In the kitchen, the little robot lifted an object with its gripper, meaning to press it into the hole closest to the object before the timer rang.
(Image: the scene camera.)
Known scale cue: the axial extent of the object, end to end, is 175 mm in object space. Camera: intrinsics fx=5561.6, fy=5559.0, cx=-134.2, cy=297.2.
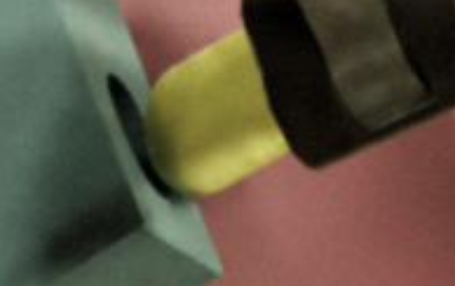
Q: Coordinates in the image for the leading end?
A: [150, 153]

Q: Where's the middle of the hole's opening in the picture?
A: [138, 135]

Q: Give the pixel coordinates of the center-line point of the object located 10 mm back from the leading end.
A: [208, 121]

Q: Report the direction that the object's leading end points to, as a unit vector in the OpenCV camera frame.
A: [-0.78, 0.44, 0.46]

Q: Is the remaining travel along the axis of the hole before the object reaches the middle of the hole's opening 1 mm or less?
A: yes

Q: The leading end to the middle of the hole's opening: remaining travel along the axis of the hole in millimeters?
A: 0.7 mm

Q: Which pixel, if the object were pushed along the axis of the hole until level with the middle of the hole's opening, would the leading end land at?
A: [146, 156]

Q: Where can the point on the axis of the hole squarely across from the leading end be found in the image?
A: [142, 133]

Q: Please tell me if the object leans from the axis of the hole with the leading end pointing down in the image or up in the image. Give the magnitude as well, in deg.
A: up, 3.0 degrees

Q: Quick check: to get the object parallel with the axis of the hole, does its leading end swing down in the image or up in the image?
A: down

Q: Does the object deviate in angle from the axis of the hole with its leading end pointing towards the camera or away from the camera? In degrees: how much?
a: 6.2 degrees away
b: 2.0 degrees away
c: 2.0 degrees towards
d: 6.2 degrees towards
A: a

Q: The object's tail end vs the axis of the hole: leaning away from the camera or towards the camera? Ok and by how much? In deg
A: towards, 6.2 degrees

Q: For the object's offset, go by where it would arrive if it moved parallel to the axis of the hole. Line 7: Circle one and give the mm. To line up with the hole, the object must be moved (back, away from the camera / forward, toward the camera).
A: Back, away from the camera, 1.9 mm

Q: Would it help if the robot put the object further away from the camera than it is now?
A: Yes

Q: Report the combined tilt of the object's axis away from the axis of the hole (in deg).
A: 6.9 degrees
